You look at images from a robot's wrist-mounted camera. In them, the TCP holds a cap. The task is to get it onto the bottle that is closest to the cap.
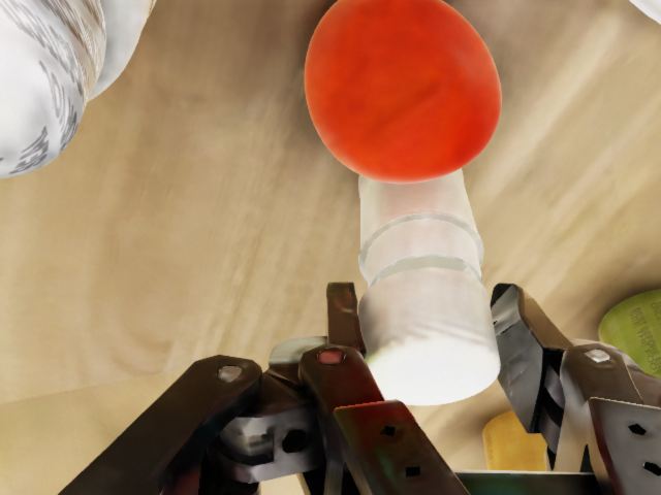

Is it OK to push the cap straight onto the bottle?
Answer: No. Tilt the cap's back end 6.3° towards the camera, pivoting on its leading end. Shift the cap 1.1 mm right. Then slide it straight on.
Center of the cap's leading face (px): x=422, y=306
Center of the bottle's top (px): x=425, y=294
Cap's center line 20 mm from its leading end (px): x=432, y=377
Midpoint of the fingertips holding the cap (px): x=417, y=312
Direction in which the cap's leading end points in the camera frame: [-0.02, -0.77, 0.63]
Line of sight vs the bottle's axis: 49.2°
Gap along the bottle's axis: 3.7 mm
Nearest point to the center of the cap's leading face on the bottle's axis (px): x=426, y=305
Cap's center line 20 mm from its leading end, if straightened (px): x=430, y=373
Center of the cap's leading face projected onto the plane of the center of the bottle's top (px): x=421, y=295
